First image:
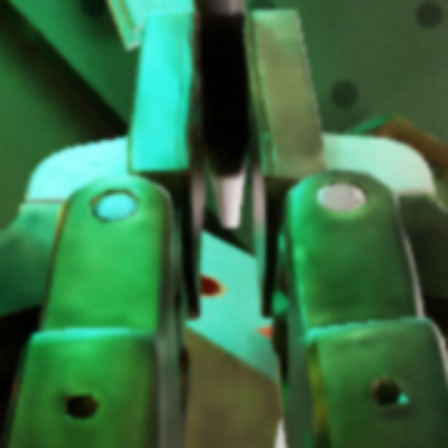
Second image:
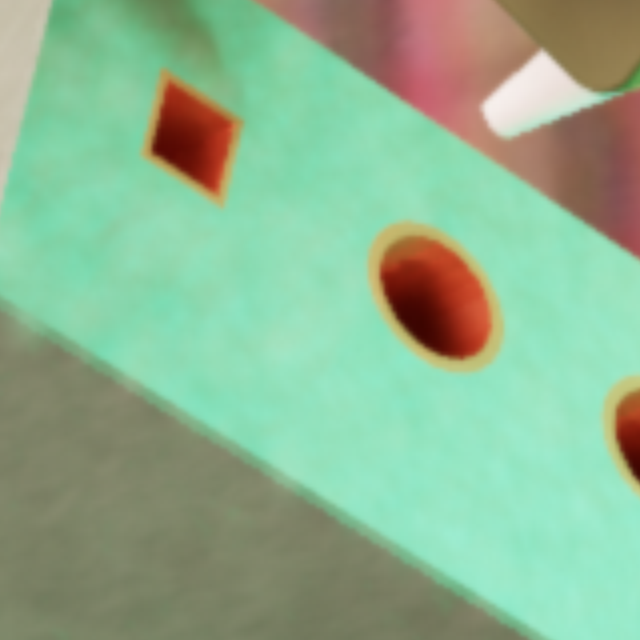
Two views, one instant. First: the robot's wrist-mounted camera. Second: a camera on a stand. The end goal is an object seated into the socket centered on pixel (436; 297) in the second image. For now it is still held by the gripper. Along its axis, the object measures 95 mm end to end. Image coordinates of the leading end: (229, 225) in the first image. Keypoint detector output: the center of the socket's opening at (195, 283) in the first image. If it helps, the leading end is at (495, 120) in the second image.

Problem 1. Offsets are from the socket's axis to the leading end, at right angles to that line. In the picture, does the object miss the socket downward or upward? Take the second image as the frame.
It misses upward in the picture.

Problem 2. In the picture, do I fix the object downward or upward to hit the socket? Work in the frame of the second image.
Fix it downward in the picture.

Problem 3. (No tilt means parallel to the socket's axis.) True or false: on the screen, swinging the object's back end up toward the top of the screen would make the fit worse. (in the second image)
True

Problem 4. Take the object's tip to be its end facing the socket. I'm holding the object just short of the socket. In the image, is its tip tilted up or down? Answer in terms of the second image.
Down

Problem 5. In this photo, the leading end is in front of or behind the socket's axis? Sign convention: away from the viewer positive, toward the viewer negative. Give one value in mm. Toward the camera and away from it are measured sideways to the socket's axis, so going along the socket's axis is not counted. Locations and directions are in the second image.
-3.0

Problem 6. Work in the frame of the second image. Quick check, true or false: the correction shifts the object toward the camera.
False

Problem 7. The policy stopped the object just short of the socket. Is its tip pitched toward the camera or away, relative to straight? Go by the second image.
Its tip is pitched toward the camera.

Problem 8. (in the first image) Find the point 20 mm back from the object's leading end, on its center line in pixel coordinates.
(222, 93)

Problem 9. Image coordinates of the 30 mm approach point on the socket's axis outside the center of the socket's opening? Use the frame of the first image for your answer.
(225, 95)

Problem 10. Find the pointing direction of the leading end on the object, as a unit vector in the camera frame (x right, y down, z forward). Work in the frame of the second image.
[-0.78, 0.47, 0.41]

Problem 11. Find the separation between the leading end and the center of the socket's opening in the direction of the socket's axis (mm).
12.8

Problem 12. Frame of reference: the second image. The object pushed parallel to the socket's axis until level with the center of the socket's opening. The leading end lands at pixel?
(347, 195)

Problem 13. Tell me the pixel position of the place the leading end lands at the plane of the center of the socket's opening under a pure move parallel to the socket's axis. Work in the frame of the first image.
(216, 306)

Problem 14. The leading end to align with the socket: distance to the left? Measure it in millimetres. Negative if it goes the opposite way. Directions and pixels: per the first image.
3.7

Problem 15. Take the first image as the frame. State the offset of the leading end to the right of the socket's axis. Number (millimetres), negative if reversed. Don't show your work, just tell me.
3.7
